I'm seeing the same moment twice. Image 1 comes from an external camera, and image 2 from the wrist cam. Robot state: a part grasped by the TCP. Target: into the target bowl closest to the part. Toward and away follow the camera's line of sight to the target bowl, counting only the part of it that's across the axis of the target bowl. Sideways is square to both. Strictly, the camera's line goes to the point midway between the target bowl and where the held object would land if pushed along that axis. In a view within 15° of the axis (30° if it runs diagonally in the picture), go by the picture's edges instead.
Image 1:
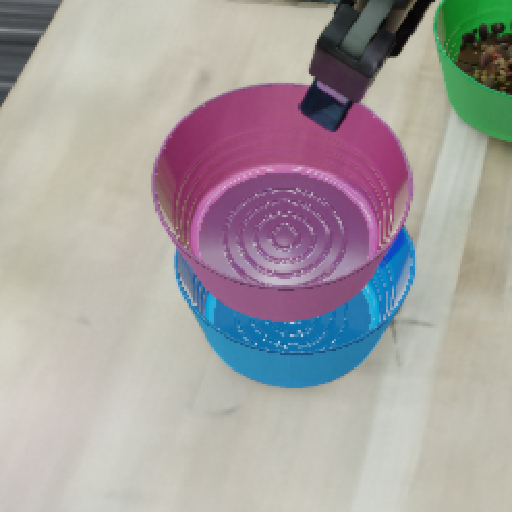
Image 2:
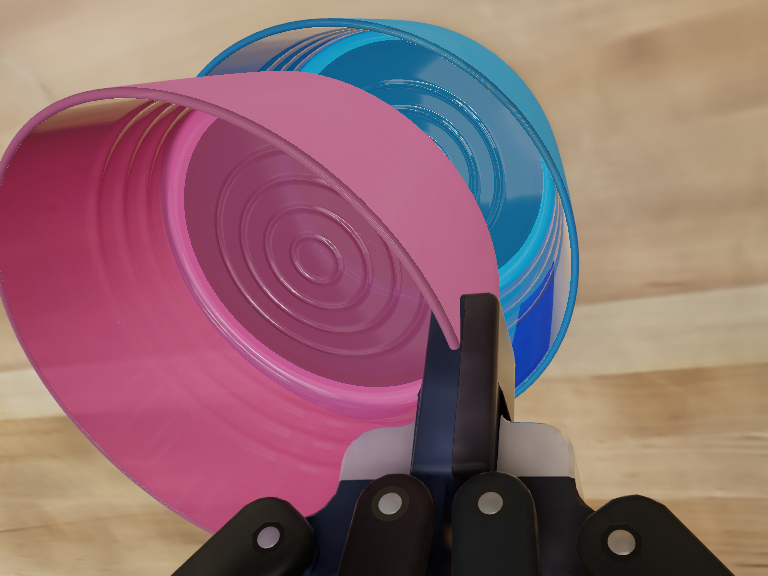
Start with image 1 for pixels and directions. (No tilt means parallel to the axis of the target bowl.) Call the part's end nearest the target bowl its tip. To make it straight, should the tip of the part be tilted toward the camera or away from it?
The tip should be tilted 6° toward the camera.
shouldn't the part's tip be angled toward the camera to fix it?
yes
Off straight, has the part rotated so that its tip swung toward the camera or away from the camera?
Away from the camera
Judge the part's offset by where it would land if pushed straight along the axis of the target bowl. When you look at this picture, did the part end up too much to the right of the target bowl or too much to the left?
left
